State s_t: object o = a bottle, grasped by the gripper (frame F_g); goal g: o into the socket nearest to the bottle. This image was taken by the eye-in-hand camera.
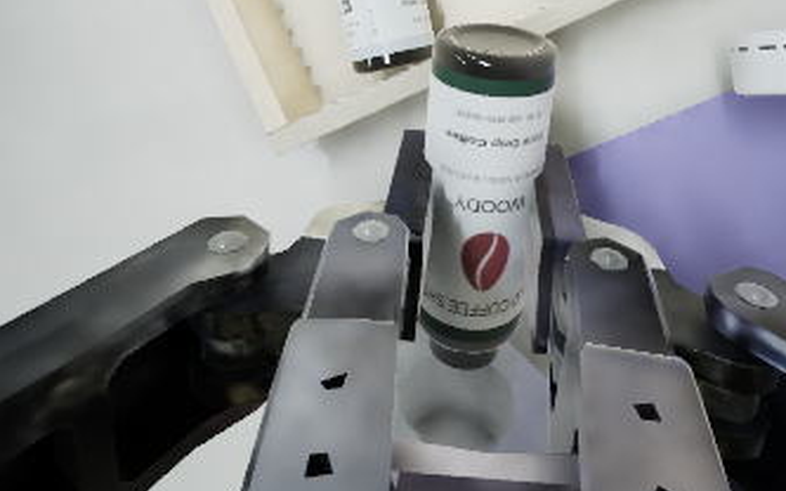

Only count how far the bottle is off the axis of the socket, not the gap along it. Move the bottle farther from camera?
No

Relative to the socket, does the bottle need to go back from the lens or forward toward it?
Forward toward the lens, 6.4 mm.

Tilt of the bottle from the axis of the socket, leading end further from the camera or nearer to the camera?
Further
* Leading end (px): (463, 339)
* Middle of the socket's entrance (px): (457, 397)
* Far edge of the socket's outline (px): (462, 353)
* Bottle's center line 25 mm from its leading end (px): (474, 243)
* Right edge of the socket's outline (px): (515, 406)
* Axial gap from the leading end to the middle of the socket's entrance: 9.1 mm
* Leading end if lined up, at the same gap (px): (461, 362)
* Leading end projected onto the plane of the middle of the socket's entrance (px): (459, 373)
